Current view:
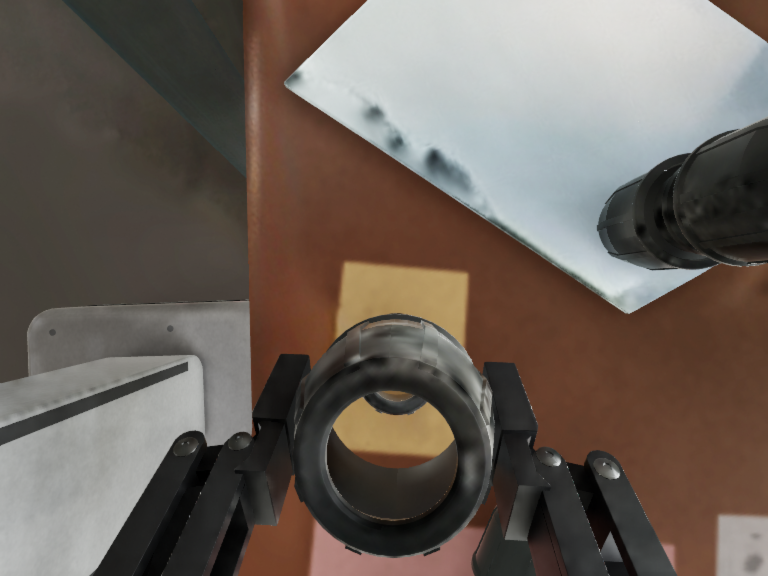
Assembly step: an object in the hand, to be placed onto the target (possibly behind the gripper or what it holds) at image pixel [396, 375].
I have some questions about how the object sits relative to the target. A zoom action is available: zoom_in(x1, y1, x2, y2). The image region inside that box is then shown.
zoom_in(270, 270, 510, 510)
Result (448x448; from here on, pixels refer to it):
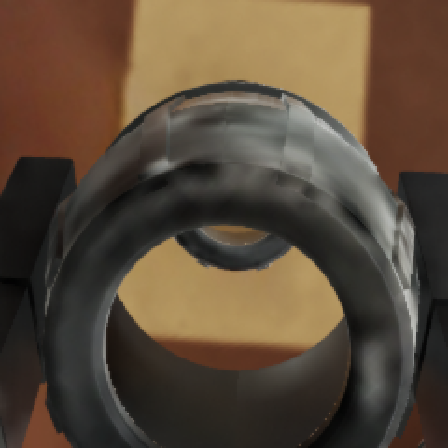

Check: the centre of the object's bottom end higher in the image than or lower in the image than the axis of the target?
Higher

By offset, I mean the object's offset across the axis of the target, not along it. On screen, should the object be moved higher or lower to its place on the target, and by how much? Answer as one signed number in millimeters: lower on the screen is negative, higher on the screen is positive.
-5.7 mm

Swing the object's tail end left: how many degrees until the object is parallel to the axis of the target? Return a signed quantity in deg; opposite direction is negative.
-1

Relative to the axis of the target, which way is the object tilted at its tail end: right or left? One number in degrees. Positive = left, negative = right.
1

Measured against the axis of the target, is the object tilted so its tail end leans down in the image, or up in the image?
Up

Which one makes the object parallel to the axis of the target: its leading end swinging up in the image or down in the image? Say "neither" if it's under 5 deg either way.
neither
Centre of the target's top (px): [236, 196]
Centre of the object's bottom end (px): [235, 236]
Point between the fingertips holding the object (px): [234, 233]
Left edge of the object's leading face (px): [82, 234]
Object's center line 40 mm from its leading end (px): [227, 331]
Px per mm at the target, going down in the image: 4.5

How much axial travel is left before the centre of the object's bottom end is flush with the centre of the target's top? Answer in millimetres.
Hard to tell from nearly end-on: probably 45 to 64 mm. A look from the side would help.
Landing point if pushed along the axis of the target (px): [235, 170]
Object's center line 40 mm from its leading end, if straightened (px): [234, 342]
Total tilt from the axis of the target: 2 deg
